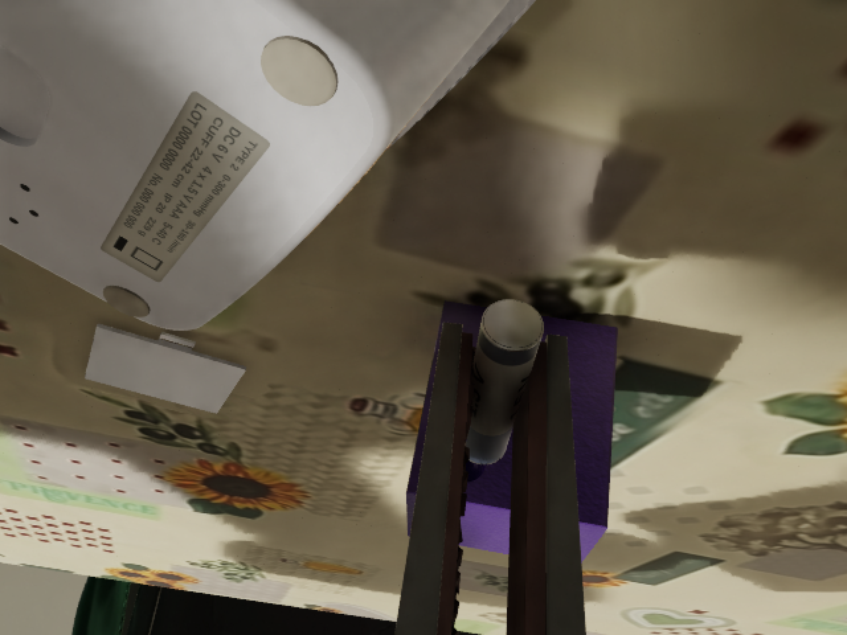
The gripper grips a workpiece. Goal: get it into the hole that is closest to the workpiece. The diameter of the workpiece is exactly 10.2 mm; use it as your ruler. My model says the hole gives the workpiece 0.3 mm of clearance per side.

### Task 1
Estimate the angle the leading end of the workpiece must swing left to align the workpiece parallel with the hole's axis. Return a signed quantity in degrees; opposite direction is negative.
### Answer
-2
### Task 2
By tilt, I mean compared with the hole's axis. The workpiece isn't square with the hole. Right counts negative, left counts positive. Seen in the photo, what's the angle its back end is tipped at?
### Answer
-2°
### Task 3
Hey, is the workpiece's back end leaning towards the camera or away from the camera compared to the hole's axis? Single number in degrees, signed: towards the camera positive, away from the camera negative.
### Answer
-5
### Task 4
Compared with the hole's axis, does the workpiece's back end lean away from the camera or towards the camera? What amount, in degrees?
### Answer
5 degrees away
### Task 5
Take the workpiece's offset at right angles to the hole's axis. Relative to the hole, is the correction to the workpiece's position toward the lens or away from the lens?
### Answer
Away from the lens
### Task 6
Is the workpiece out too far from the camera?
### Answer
No
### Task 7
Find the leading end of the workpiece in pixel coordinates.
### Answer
(481, 445)
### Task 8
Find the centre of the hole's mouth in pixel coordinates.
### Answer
(464, 461)
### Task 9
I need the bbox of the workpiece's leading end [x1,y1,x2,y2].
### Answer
[457, 423, 505, 467]
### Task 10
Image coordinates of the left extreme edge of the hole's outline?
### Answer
(442, 457)
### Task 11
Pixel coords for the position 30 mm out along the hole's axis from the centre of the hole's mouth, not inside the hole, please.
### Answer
(471, 410)
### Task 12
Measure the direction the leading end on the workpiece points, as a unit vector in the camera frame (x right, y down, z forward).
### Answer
[-0.05, 0.59, 0.81]
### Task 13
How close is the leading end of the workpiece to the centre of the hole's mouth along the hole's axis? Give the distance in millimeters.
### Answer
30 mm
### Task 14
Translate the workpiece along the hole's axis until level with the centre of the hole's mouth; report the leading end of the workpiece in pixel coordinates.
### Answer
(472, 492)
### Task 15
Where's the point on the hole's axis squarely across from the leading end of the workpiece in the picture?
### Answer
(471, 409)
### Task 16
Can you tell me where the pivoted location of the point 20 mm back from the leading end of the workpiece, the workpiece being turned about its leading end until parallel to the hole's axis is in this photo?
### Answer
(489, 404)
